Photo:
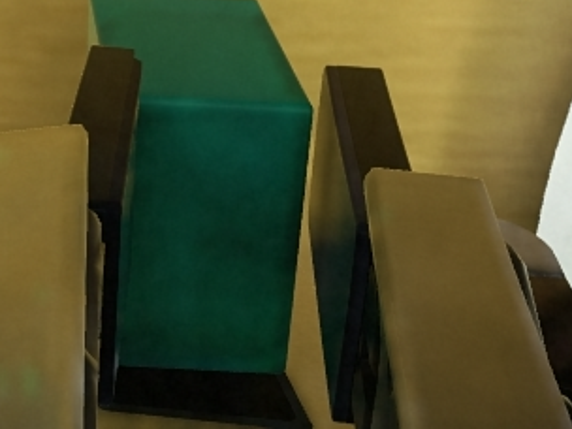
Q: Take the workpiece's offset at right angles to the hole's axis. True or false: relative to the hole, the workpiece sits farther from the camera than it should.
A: False

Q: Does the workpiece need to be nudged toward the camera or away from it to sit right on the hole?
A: Away from it

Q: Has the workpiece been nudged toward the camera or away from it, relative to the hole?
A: Toward it

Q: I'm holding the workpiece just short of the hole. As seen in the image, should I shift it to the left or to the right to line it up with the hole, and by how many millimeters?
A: To the right, 2 mm

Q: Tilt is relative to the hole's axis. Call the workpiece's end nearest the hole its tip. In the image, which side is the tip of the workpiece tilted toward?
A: Right

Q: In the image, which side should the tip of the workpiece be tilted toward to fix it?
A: Left

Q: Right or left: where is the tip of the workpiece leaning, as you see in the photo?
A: right

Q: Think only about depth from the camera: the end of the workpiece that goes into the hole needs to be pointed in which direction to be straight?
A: Toward the camera
